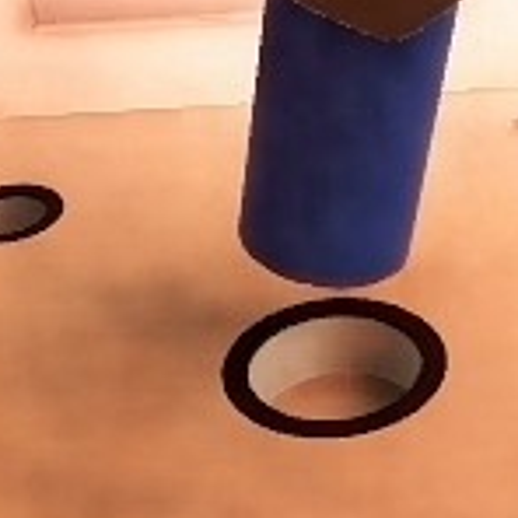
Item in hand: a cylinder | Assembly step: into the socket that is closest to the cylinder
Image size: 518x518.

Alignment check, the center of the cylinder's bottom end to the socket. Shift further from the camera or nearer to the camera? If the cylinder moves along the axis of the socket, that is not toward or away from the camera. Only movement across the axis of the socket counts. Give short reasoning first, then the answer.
Leading end at (324, 241), socket at (334, 363)
Gap along the axis ≈ 12.6 mm
Pushed straight in, it lands at (333, 346)
Its miss has a component of 17.1 px further from the camera
Scale that way ≈ 6.19 px/mm
Offset = 17.1 / 6.19 = 2.8 mm
=> Nearer
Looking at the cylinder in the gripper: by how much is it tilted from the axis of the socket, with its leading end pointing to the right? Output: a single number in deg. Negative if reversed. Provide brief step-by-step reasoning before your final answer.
Leading end at (324, 241)
20 mm back along its center line: (353, 52)
If it were straight, that would be at (305, 50)
The difference has a component of 47.7 px to the right
At about 11.49 px/mm, that's 47.7 / 11.49 = 4.2 mm
Its top leans asin(4.2 / 20) = 12° that way, so its leading end points to the left
=> -12
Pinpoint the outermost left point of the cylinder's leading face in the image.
(237, 234)
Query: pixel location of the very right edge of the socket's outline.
(421, 354)
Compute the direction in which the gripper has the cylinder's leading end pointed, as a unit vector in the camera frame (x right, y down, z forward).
[-0.17, 0.80, 0.57]
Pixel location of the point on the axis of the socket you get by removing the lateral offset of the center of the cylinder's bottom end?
(324, 258)
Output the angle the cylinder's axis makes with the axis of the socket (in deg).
12 degrees
